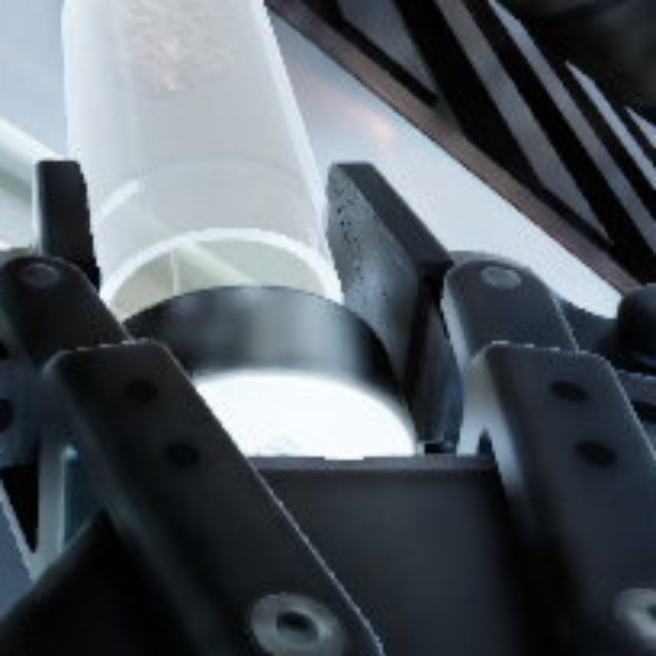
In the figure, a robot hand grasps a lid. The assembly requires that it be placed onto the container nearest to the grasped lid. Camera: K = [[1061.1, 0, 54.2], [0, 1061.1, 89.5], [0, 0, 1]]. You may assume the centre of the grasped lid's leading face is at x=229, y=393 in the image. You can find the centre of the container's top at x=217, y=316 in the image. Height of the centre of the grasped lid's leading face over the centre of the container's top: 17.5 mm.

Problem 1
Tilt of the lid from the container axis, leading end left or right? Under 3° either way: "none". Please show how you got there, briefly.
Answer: Leading end at x=229, y=393
10 mm back along its center line: x=241, y=456
If it were straight, that would be at x=241, y=457
The difference has a component of 0.1 px right
At about 7.72 px/mm, that's 0.1 / 7.72 = 0.0 mm
Its back end leans asin(0.0 / 10) = 0° that way
=> none

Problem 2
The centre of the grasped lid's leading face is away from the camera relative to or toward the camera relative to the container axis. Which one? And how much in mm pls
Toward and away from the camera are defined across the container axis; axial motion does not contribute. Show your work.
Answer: Leading end at x=229, y=393, container at x=217, y=316
Gap along the axis ≈ 17.5 mm
Pushed straight on, it lands at x=211, y=296
Its miss has a component of 20.8 px toward the camera
Scale that way ≈ 4.33 px/mm
Offset = 20.8 / 4.33 = 4.8 mm
=> toward, 4.8 mm
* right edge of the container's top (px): x=343, y=295
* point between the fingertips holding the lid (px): x=198, y=215
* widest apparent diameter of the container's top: 251 px
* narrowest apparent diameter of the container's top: 162 px
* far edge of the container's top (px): x=231, y=391
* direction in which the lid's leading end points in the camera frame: [-0.03, -0.59, 0.80]
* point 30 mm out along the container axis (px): x=251, y=494
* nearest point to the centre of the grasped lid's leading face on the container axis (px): x=235, y=413
